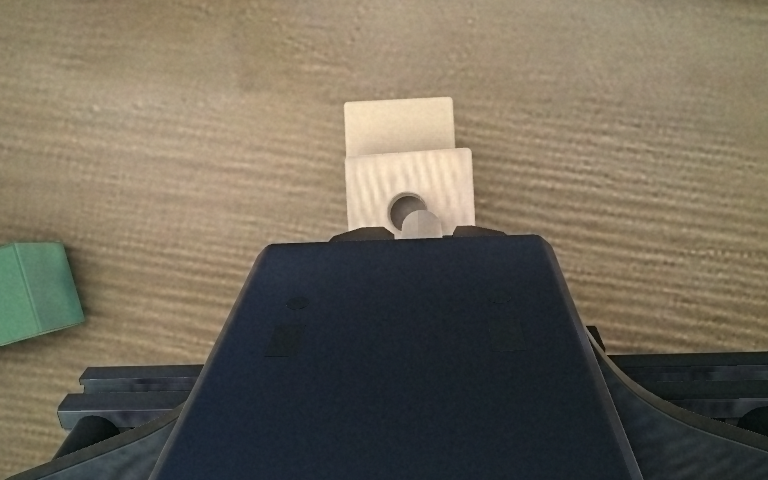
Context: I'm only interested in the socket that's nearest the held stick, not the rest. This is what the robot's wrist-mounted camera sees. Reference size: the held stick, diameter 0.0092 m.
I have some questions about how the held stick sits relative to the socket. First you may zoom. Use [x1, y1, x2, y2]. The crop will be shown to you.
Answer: [380, 180, 490, 290]
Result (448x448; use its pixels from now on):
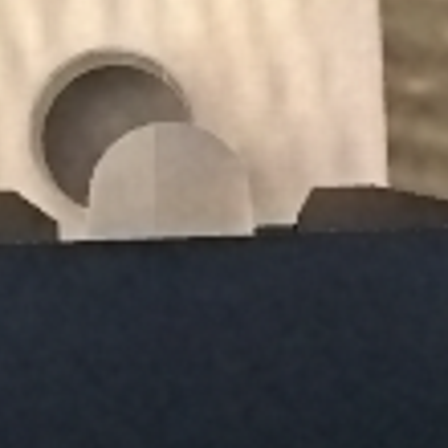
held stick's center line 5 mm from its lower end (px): [169, 227]
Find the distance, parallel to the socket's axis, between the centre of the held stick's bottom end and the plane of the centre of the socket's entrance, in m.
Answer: Hard to tell from nearly end-on: probably 0.0000 to 0.0090 m. A look from the side would settle it.
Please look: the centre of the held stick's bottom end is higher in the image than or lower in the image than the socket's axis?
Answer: lower
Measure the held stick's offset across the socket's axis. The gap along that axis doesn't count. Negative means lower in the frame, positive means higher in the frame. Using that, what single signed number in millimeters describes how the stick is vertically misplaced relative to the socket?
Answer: -3.8 mm
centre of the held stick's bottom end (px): [169, 195]
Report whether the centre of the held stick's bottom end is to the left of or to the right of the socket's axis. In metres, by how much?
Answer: 0.0034 m right
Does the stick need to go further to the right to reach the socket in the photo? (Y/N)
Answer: N
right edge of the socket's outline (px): [195, 131]
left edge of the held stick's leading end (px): [89, 195]
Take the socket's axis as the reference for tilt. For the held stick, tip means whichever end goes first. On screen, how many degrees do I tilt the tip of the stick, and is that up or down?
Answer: 22°, down
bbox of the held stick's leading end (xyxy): [89, 119, 250, 269]
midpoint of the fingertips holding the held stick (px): [167, 377]
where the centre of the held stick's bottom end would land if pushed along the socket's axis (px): [170, 196]
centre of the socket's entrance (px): [112, 131]
